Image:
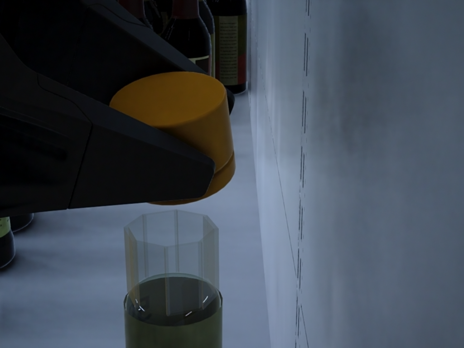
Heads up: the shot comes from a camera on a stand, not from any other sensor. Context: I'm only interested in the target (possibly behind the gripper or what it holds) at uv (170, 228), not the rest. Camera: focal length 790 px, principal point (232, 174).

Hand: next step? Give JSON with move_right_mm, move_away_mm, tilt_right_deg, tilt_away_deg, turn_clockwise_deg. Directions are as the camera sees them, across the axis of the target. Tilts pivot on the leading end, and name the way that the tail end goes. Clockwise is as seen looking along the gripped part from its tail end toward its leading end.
{"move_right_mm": -3.0, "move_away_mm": -0.4, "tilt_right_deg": 7, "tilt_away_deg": 12, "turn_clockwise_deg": 0}
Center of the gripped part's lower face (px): (179, 173)
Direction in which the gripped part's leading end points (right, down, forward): [0.10, 0.84, 0.54]
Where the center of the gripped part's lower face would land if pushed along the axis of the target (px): (180, 227)
